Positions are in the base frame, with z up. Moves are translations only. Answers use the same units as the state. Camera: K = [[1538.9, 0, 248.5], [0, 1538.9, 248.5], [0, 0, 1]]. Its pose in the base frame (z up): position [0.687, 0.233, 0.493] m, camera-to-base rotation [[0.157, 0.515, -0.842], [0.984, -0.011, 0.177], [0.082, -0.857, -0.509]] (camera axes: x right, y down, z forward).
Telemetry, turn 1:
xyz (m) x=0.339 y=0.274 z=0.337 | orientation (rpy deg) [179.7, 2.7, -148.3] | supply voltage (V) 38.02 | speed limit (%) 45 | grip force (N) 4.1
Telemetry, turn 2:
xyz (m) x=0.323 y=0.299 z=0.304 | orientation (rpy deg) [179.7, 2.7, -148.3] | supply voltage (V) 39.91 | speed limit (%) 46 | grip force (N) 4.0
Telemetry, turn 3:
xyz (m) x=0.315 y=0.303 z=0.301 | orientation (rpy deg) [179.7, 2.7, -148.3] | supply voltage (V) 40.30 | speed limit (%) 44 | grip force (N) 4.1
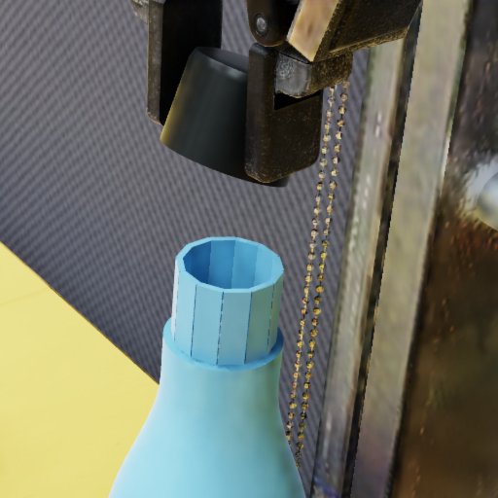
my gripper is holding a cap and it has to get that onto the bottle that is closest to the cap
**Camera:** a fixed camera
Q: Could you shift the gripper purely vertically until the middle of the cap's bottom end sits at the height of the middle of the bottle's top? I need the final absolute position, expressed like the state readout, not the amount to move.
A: x=0.315 y=0.303 z=0.263
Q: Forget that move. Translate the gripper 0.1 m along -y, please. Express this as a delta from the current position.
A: x=0.000 y=-0.100 z=0.000
